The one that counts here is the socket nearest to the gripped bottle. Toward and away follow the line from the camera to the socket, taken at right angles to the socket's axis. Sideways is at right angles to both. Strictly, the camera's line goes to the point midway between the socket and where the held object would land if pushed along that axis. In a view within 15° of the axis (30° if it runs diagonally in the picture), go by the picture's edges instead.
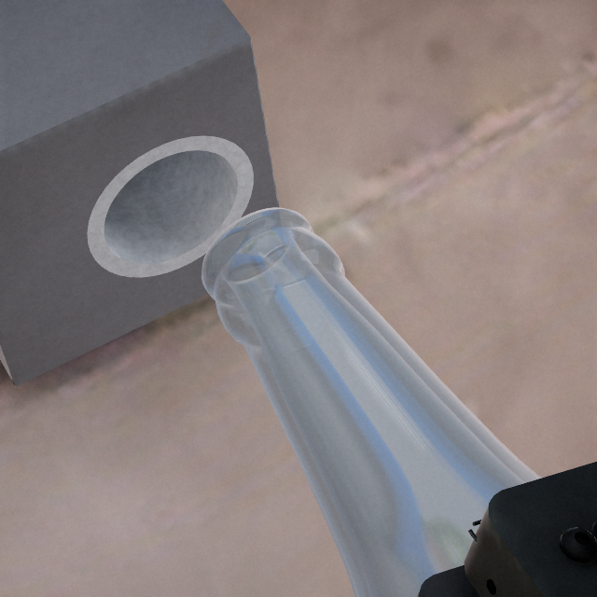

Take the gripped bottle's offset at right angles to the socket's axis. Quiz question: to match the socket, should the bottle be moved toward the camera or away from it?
Away from it
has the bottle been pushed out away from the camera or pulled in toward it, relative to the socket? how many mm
pulled in toward the camera, 15.0 mm
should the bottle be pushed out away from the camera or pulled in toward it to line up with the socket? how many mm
pushed out away from the camera, 15.0 mm
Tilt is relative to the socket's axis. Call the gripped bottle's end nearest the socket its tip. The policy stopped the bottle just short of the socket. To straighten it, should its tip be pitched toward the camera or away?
Its tip should be pitched away from the camera.
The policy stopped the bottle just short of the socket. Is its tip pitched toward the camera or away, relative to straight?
Its tip is pitched toward the camera.
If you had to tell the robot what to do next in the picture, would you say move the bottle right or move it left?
I'd say move it left.
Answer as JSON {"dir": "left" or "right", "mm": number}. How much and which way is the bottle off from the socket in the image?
{"dir": "right", "mm": 10.0}
